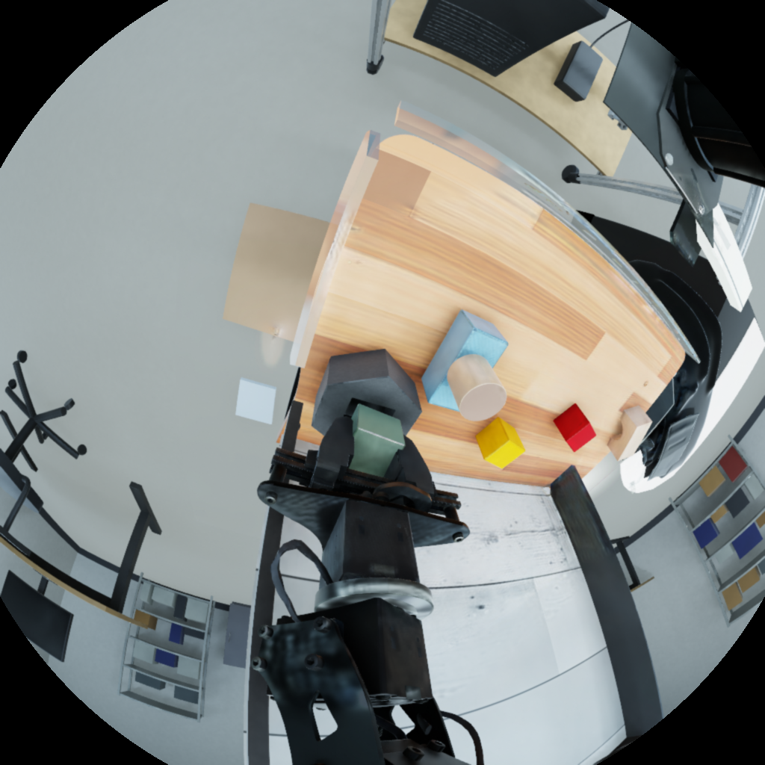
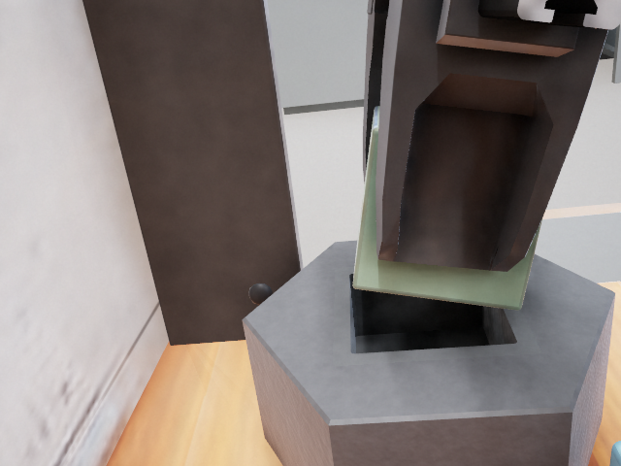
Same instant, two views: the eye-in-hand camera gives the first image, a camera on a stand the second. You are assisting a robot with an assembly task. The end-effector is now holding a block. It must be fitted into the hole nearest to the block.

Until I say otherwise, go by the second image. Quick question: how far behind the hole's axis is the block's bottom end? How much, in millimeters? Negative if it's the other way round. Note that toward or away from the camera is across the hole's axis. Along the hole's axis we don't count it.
-2.0

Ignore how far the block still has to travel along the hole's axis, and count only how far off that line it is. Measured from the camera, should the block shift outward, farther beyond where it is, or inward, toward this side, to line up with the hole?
Outward

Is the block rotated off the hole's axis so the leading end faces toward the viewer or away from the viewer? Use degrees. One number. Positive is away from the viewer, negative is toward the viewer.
-7

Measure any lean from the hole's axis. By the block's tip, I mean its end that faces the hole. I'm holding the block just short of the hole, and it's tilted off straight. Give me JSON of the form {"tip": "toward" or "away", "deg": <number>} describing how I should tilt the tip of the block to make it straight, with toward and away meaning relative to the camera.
{"tip": "away", "deg": 7}

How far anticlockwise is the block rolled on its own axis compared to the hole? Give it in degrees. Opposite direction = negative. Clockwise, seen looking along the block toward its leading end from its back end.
-3

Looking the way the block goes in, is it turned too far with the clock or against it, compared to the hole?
With it

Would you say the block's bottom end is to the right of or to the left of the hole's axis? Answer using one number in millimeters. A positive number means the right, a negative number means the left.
1.5

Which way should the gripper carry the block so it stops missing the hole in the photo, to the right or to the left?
It should carry it to the left.

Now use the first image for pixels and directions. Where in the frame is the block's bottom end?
(370, 429)

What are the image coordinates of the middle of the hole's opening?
(365, 420)

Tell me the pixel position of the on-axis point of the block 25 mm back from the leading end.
(370, 452)

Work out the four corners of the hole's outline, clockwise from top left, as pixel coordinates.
(352, 397), (396, 410), (378, 439), (337, 429)

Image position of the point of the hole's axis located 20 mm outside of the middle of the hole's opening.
(366, 442)

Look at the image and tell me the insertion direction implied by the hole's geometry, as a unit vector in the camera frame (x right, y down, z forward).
[-0.07, -0.60, 0.80]

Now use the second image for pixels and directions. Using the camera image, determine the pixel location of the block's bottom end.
(429, 269)

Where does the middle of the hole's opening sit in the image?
(423, 304)

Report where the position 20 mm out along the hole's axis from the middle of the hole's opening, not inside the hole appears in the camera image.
(419, 214)

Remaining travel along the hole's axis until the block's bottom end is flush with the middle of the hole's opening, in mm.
9.3 mm

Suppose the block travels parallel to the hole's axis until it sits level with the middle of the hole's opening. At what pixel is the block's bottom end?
(431, 309)

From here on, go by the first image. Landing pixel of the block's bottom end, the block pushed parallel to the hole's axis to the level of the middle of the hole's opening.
(369, 419)

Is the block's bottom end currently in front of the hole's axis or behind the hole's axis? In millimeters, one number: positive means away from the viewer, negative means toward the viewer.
-0.3
